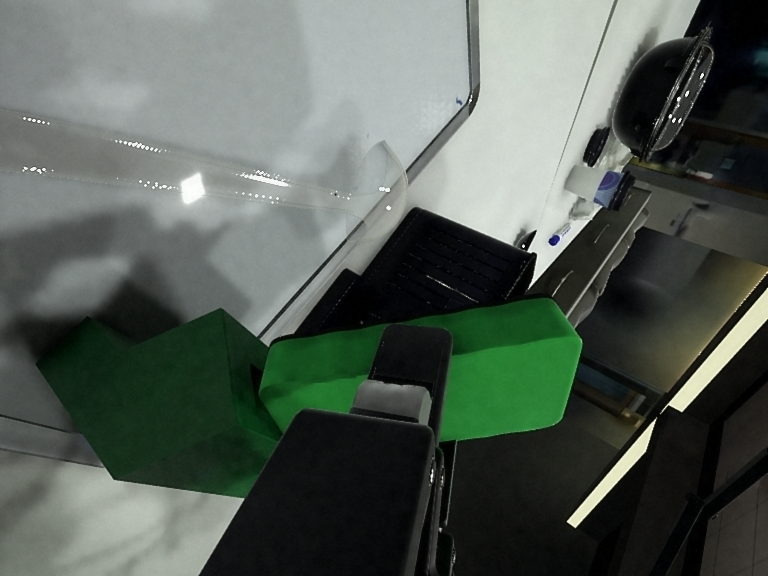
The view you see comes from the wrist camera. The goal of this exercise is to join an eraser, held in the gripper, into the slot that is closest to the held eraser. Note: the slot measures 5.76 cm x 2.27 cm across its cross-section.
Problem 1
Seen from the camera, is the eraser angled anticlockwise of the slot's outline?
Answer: No
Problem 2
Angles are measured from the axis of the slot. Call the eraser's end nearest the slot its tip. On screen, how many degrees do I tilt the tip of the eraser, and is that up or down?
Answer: 14°, down
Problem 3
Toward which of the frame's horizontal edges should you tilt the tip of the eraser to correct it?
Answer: Toward the bottom edge
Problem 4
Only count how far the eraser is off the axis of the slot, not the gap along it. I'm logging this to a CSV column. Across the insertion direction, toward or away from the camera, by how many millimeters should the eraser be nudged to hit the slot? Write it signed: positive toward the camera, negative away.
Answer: -19.4
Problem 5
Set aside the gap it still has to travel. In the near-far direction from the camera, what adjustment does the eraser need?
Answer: Move it farther from the camera.
